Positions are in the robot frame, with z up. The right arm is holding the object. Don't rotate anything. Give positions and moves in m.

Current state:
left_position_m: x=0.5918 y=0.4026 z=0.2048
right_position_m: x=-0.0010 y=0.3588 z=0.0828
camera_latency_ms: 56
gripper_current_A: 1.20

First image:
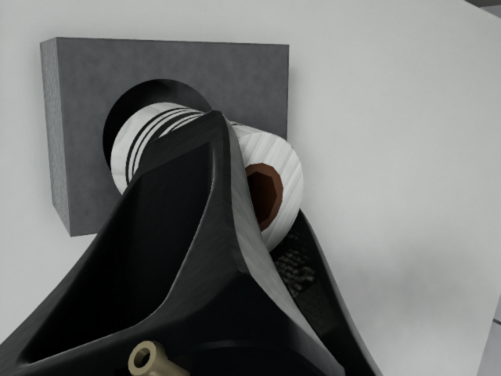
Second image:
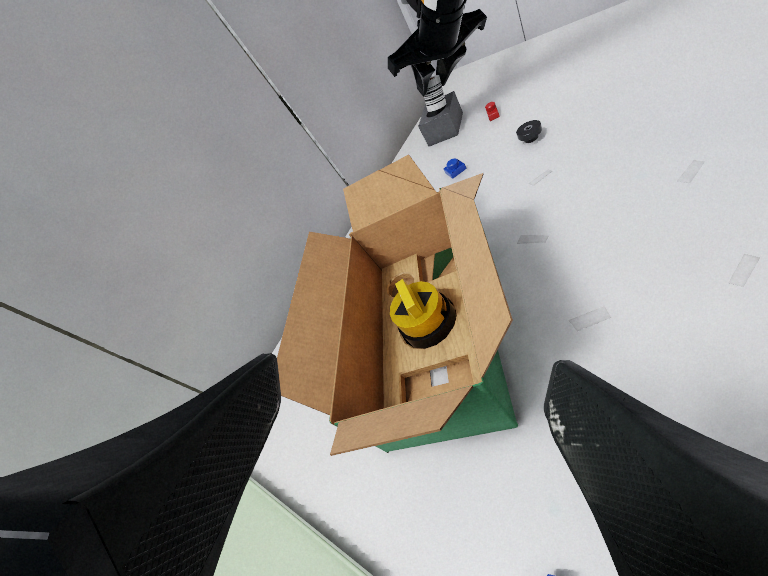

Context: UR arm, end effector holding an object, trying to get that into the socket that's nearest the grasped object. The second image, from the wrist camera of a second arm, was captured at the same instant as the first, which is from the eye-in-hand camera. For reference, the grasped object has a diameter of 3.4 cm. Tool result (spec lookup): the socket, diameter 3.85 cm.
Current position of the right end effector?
x=-0.0010 y=0.3588 z=0.0828
